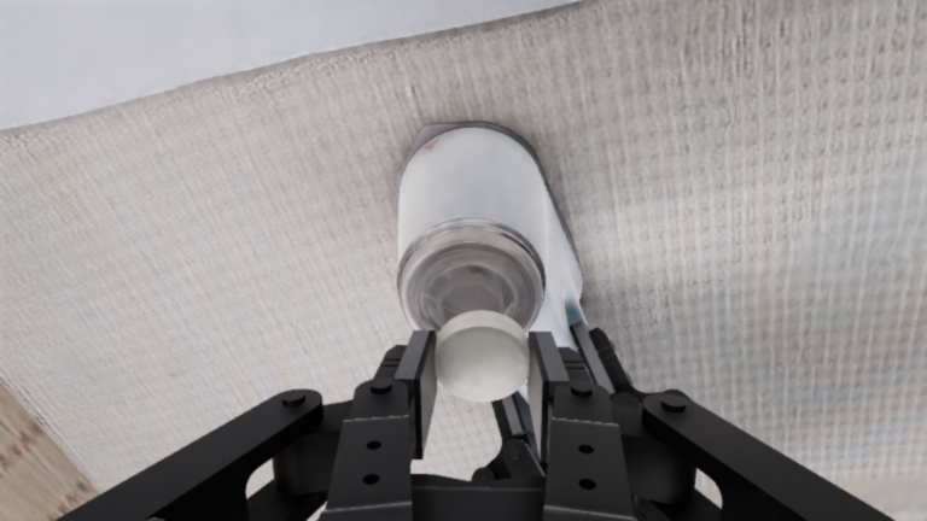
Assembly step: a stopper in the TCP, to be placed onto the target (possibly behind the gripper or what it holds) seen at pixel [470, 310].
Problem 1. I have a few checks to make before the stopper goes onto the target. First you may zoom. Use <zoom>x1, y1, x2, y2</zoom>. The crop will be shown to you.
<zoom>400, 250, 570, 420</zoom>
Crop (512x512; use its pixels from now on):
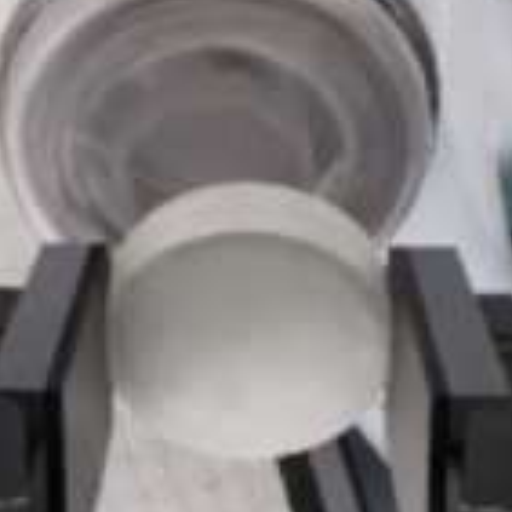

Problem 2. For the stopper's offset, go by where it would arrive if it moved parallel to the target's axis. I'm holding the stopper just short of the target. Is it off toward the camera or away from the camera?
It's off away from the camera.

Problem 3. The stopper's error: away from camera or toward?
Away from the camera.

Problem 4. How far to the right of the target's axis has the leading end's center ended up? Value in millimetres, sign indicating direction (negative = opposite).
4.0

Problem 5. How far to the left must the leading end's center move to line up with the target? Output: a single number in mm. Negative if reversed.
4.0
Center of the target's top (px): (213, 183)
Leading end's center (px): (247, 300)
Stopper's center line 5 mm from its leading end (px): (247, 330)
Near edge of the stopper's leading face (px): (250, 182)
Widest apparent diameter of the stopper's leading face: 282 px
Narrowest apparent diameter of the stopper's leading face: 223 px
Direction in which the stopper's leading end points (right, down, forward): [0.03, -0.48, 0.88]
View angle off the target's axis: 34.8°
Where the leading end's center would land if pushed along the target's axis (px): (247, 199)
